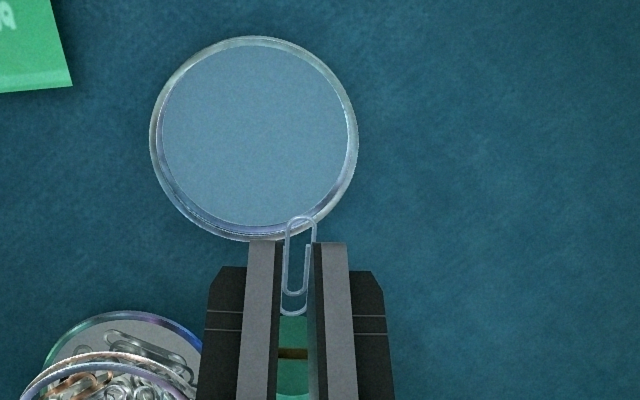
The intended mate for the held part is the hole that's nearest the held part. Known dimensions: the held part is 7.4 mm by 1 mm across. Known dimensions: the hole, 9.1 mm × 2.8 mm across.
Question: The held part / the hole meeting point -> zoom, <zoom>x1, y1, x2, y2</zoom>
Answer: <zoom>170, 100, 470, 400</zoom>
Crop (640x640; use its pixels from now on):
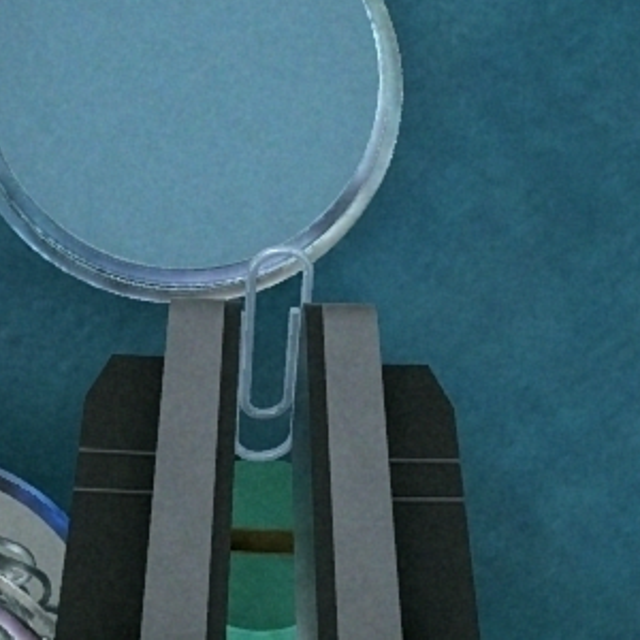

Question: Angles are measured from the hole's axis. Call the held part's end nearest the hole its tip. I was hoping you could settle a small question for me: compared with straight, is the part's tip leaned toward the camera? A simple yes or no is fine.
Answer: Yes

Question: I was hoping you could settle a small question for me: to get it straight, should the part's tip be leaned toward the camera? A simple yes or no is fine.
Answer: No

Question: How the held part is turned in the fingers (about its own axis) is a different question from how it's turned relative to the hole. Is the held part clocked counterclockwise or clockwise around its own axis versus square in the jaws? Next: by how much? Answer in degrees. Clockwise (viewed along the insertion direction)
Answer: 9° counterclockwise

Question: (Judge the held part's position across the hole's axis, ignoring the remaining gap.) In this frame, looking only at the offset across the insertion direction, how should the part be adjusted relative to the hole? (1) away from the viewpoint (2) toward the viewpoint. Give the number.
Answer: 1

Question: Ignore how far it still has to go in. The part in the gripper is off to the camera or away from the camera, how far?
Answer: To the camera, 5.2 mm.

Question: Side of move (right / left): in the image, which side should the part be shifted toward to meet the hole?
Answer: Right

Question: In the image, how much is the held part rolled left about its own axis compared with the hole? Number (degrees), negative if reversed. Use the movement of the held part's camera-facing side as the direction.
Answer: -10

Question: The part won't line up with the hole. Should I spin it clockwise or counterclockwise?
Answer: Spin it 10° clockwise.
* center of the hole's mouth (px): (260, 541)
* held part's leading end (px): (262, 459)
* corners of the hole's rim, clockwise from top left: (222, 529), (299, 532), (299, 553), (221, 550)
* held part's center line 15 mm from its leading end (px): (269, 350)
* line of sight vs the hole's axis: 28°
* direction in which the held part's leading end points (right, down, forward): [-0.07, 0.80, 0.60]
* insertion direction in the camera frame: [-0.07, 0.63, 0.77]
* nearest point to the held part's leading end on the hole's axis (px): (272, 417)
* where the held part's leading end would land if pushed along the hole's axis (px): (252, 581)
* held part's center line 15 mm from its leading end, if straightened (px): (269, 379)
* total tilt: 14°
